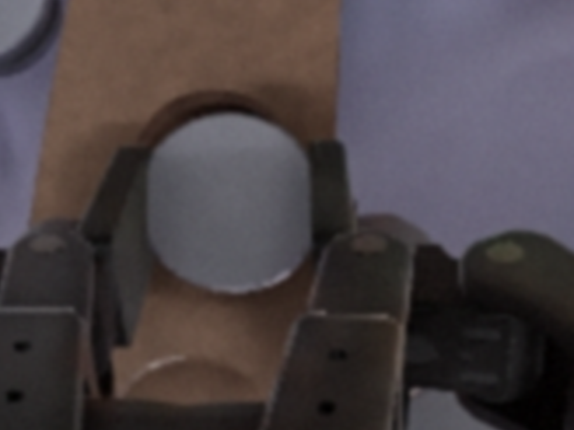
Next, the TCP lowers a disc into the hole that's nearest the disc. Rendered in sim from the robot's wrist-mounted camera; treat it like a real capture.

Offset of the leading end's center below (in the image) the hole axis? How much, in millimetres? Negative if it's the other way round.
9.9
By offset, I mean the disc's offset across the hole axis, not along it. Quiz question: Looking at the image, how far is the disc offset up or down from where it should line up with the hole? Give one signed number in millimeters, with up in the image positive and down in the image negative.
-9.9 mm
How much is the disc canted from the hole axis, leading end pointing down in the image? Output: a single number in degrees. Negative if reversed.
-4
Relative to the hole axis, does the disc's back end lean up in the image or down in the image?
Down
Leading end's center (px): (237, 209)
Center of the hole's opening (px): (213, 166)
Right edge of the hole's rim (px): (297, 169)
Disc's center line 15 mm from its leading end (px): (229, 201)
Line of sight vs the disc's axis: 8 deg
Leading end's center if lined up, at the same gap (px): (210, 162)
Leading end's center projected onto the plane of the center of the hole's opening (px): (239, 213)
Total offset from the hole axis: 11.4 mm
